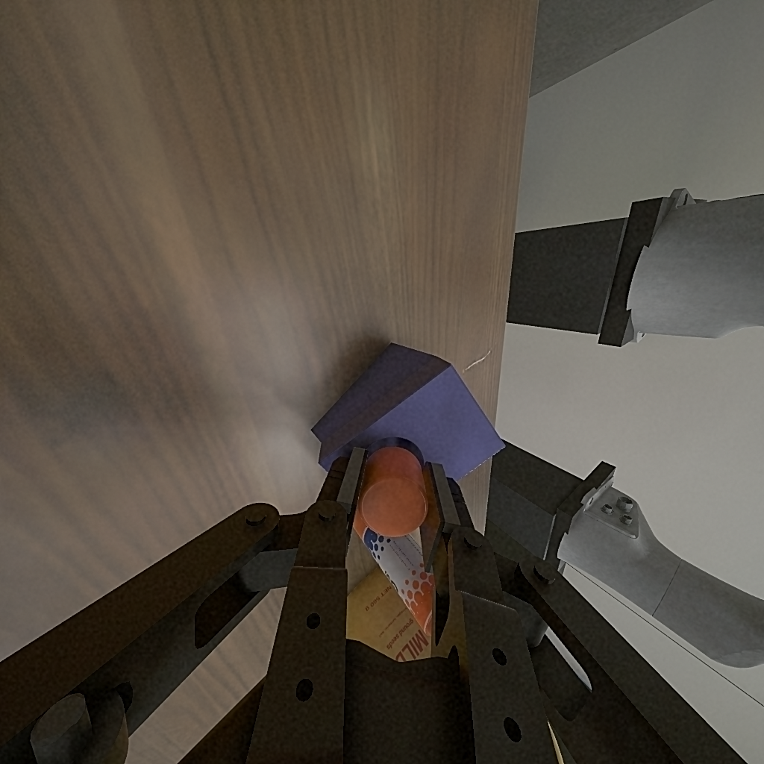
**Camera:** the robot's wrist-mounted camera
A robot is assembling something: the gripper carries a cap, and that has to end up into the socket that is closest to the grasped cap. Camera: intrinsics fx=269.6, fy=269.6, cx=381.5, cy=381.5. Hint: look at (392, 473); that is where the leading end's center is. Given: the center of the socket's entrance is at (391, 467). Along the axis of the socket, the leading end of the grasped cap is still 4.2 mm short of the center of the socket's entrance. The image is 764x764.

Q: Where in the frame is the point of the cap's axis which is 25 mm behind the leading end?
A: (392, 508)

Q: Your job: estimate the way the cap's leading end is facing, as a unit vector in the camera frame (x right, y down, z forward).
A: [0.04, -0.20, 0.98]

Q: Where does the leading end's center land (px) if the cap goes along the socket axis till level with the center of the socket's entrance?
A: (391, 468)

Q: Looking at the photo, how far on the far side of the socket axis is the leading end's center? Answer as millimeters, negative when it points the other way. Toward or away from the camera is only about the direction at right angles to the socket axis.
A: +0.3

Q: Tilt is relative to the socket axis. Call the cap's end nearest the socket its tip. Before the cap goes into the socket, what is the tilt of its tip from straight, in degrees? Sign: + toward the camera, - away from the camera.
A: -6°

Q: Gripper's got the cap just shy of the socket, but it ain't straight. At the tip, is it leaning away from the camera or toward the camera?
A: Away

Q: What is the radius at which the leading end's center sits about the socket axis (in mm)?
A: 0.4 mm
